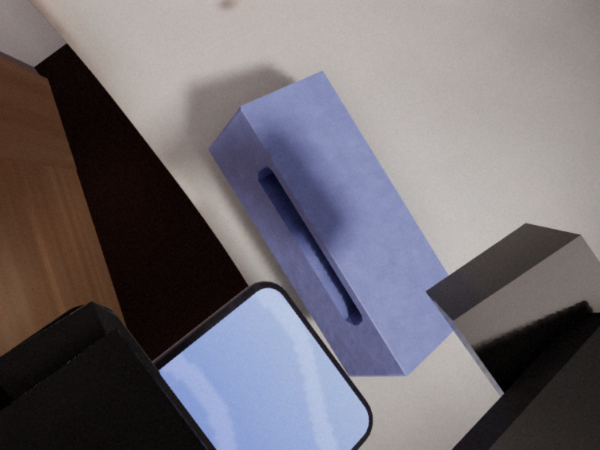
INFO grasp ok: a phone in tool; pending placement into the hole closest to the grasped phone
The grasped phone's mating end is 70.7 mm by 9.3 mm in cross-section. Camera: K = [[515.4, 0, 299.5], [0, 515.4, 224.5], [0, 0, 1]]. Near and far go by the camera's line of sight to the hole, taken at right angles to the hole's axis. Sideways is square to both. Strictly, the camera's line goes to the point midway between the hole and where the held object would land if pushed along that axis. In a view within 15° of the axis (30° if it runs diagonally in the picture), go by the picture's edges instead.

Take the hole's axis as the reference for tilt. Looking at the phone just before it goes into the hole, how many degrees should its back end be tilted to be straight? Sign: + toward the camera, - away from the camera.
+4°

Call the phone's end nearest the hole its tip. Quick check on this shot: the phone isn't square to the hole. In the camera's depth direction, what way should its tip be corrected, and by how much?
Away from the camera, 4°

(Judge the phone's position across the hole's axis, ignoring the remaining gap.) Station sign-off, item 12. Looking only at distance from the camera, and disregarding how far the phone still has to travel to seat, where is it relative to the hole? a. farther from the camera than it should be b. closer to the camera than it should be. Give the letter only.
b

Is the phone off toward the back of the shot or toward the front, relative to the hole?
Toward the front

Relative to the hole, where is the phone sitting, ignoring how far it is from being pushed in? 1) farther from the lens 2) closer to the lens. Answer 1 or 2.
2

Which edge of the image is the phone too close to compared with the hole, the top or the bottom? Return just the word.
bottom

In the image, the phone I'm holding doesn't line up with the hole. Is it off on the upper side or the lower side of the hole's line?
lower

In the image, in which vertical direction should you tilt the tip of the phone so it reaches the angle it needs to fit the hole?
Down

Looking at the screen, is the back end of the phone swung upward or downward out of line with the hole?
downward

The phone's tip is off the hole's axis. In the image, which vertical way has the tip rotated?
Up
